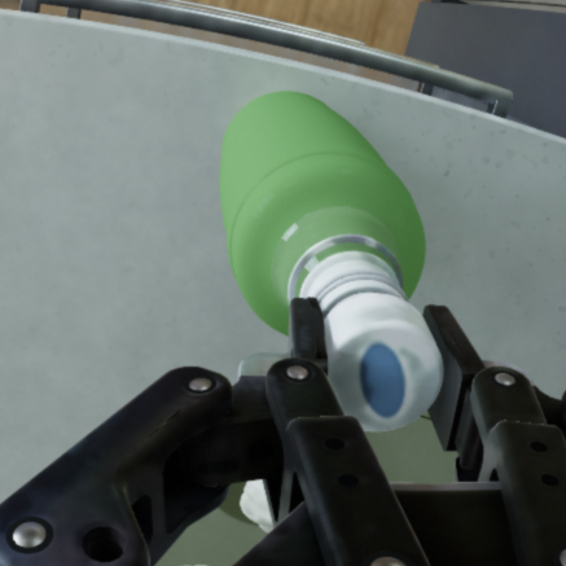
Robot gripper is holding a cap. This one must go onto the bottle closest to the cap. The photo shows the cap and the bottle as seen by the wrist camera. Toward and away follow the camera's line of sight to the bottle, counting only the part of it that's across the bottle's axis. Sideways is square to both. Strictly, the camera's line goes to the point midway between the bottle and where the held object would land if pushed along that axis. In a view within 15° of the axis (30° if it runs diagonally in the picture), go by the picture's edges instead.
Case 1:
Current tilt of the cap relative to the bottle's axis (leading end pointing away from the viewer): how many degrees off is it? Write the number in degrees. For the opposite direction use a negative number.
5
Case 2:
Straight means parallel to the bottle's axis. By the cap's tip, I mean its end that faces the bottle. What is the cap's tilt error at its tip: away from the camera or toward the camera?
The tip is off by 5° away from the camera.
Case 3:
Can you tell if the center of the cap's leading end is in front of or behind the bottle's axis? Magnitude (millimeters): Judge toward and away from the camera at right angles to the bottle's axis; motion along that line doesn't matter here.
3 mm behind
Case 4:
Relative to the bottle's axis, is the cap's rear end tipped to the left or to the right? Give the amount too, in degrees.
3° left
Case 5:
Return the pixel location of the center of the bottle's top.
(364, 331)
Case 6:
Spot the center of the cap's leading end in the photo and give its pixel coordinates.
(372, 347)
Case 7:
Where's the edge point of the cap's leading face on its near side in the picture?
(350, 298)
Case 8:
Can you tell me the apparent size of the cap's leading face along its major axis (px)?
118
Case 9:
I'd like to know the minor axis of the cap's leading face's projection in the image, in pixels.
103
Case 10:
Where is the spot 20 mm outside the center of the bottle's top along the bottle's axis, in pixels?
(383, 373)
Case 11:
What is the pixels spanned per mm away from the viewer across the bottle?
3.3
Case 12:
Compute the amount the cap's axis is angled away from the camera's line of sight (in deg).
29
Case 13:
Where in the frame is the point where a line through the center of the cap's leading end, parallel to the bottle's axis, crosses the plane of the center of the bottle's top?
(369, 340)
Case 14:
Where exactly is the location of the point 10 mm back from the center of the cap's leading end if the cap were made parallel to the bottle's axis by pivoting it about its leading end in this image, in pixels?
(381, 368)
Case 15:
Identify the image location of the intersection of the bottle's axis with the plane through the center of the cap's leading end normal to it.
(367, 338)
